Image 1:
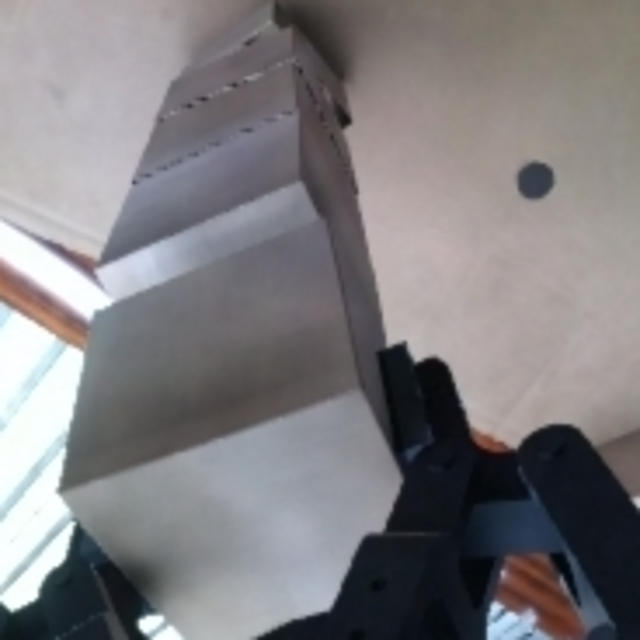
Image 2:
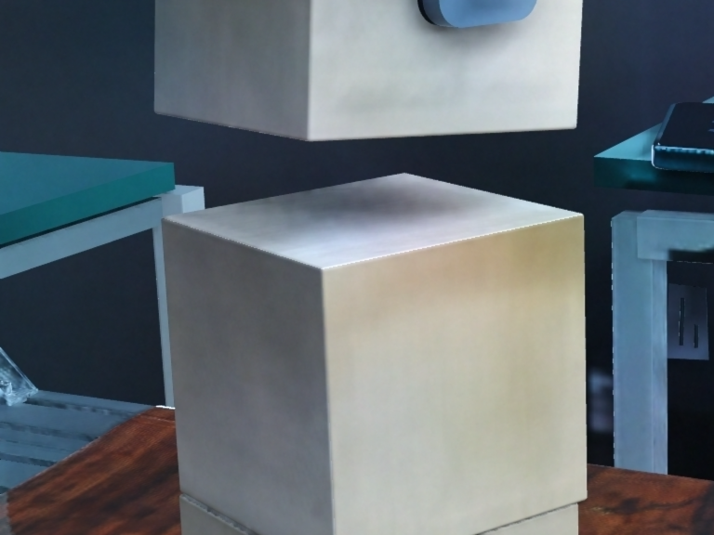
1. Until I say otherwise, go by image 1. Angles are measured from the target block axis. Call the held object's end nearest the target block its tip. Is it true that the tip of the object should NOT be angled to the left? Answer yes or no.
yes

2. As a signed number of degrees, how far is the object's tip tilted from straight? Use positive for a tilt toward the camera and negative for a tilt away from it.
+4°

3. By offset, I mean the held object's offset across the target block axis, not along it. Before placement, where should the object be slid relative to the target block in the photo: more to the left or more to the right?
It should be slid more to the left.
